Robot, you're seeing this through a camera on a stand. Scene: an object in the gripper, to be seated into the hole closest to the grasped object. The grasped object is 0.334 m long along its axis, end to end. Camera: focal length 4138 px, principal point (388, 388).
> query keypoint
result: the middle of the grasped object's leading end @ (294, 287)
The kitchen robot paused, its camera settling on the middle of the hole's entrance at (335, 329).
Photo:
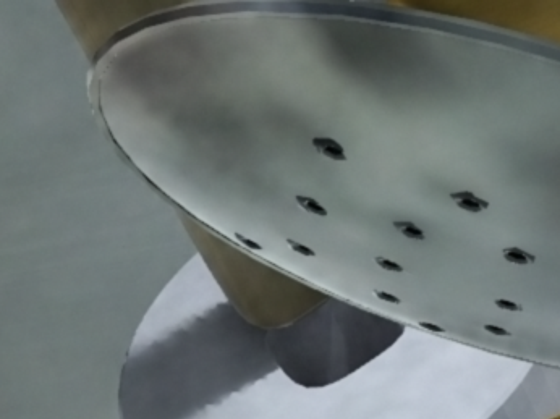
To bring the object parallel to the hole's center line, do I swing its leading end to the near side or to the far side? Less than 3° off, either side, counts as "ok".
ok
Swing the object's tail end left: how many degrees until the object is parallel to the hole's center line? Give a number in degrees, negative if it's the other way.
-1
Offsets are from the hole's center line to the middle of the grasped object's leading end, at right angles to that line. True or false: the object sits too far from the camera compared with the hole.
True
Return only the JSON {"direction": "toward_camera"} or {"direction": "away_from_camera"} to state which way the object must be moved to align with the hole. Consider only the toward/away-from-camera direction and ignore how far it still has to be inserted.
{"direction": "toward_camera"}
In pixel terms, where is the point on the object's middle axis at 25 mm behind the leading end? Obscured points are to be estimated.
(227, 168)
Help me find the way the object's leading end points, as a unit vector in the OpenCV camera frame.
[0.36, 0.66, 0.66]
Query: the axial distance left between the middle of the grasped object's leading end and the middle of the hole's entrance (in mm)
4
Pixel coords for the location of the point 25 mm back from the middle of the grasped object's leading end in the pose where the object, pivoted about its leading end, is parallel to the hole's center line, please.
(229, 165)
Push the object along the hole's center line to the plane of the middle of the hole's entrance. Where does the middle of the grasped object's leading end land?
(304, 305)
